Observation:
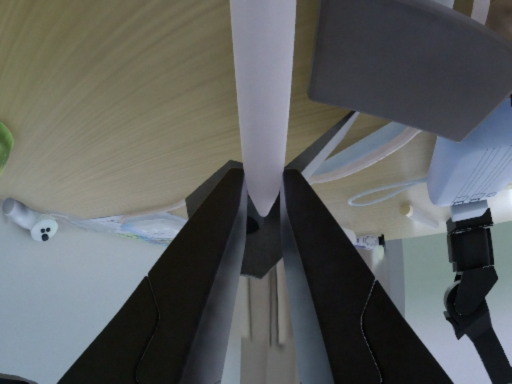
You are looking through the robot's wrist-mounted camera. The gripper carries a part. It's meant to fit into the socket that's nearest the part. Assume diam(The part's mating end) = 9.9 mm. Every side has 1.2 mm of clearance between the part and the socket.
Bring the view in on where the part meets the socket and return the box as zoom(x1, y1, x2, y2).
zoom(190, 130, 330, 270)
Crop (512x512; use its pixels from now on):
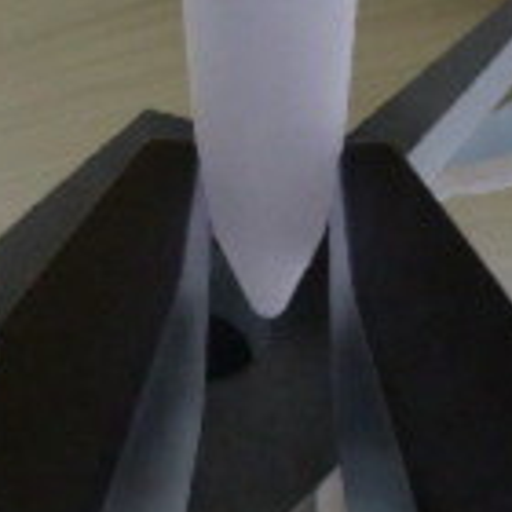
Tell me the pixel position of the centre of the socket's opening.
[201, 312]
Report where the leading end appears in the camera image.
[268, 301]
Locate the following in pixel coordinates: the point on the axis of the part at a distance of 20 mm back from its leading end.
[269, 150]
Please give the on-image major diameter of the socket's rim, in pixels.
141 px
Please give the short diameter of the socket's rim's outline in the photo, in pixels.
135 px
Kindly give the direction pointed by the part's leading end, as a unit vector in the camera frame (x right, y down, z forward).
[0.02, 0.58, 0.81]
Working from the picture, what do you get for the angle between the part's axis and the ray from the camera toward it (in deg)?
31 degrees
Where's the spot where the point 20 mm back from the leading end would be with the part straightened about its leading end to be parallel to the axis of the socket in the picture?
[292, 222]
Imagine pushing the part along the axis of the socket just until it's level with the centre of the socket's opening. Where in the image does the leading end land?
[266, 308]
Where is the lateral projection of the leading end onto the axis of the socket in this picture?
[201, 306]
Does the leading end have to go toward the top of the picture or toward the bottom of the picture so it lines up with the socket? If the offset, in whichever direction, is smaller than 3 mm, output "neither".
neither
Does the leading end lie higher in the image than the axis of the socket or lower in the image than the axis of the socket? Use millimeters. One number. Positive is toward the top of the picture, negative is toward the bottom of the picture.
0.5
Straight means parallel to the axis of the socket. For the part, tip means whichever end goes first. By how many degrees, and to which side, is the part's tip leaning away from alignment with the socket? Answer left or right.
4 degrees, right
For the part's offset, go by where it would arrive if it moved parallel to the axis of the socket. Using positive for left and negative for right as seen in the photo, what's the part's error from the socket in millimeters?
-5.7 mm
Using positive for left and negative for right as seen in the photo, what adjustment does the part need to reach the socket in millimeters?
+5.7 mm
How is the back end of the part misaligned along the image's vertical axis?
Tilted up
